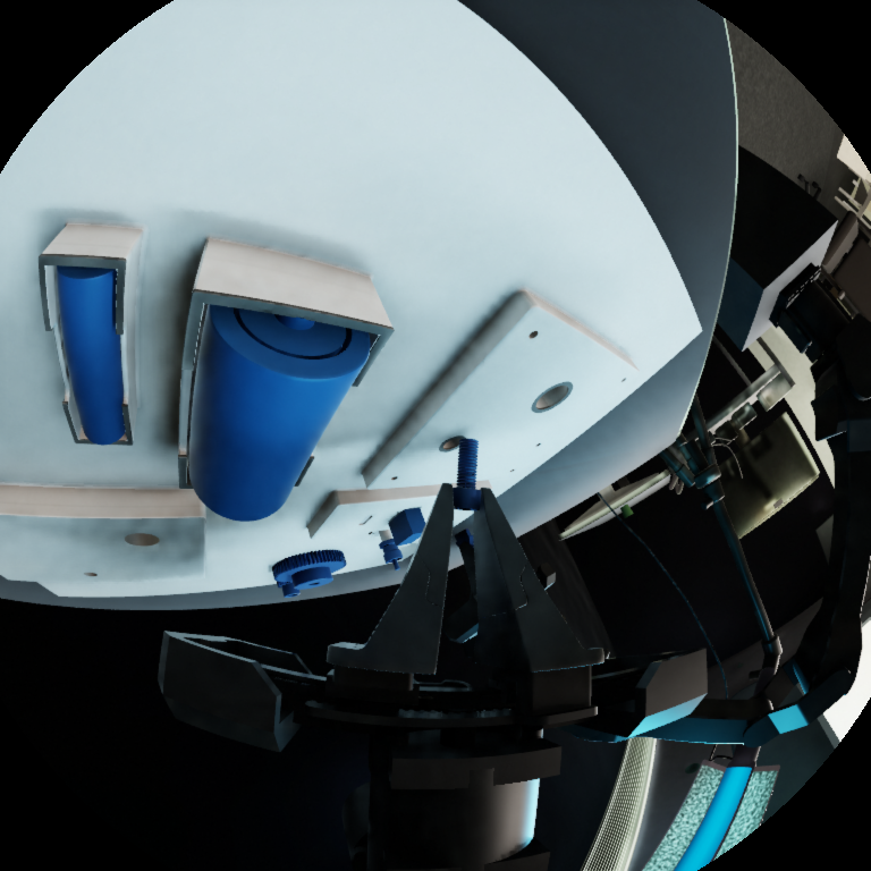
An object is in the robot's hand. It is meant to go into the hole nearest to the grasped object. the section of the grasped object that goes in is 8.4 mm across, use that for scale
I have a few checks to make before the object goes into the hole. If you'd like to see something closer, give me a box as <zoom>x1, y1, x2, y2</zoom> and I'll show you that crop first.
<zoom>370, 400, 510, 540</zoom>
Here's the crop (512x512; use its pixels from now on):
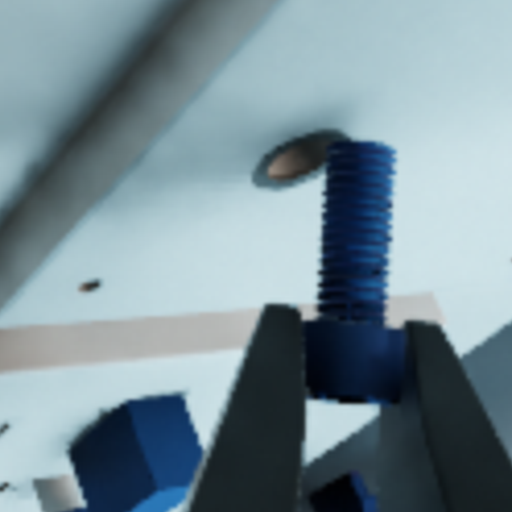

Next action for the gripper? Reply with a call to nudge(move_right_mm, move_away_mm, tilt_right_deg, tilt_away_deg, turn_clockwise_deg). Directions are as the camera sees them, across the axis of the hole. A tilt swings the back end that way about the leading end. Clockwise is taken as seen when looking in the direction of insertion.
nudge(-6.9, 4.7, 29, -8, 0)

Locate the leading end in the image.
(362, 149)

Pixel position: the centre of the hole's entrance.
(301, 160)

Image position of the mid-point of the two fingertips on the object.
(355, 323)

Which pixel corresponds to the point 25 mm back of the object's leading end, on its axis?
(344, 370)

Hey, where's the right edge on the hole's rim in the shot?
(335, 144)

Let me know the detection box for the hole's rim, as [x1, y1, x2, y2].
[267, 139, 336, 181]

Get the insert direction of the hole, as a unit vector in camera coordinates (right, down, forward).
[-0.36, -0.82, 0.45]

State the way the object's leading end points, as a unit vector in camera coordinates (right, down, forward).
[0.09, -0.96, 0.26]

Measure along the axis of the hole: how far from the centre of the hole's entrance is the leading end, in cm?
0.40 cm

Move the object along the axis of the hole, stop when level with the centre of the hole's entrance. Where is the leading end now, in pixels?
(348, 120)
